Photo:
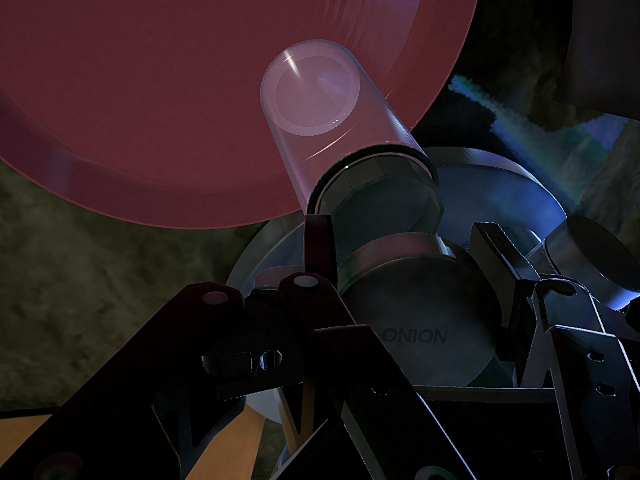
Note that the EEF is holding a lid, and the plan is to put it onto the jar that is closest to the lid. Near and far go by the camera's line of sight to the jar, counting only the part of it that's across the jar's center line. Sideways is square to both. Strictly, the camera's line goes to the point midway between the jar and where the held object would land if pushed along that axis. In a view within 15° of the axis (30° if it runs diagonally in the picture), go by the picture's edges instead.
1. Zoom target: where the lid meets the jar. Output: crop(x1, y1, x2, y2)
crop(140, 60, 520, 440)
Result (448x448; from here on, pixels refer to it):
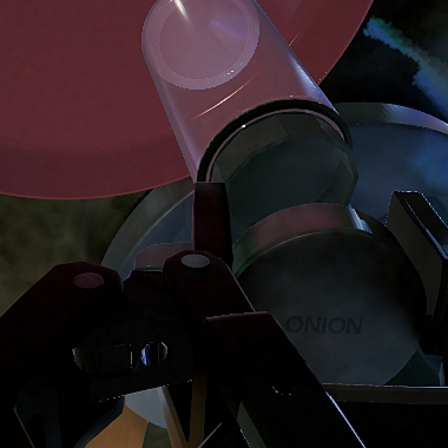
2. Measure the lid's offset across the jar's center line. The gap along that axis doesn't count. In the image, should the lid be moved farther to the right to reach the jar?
Yes
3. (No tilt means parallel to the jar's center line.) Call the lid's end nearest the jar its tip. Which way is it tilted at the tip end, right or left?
right
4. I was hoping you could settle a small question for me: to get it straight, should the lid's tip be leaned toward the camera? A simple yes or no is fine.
Yes
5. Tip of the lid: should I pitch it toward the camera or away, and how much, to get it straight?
Toward, 21°
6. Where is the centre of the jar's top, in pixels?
[289, 194]
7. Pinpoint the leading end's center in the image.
[312, 292]
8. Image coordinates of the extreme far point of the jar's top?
[311, 237]
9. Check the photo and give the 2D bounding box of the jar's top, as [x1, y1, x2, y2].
[218, 133, 357, 248]
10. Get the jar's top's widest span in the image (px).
148 px
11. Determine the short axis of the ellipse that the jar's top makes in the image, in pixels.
103 px
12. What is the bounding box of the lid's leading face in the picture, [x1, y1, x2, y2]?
[215, 202, 409, 372]
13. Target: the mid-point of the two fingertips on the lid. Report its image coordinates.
[299, 223]
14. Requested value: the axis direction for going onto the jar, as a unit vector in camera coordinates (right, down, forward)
[-0.26, -0.64, 0.72]
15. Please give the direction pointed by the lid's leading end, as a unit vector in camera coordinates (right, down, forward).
[-0.04, -0.41, 0.91]
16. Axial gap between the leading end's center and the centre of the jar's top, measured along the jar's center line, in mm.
31.0 mm
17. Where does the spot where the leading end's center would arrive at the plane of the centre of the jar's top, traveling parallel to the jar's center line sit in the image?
[267, 204]
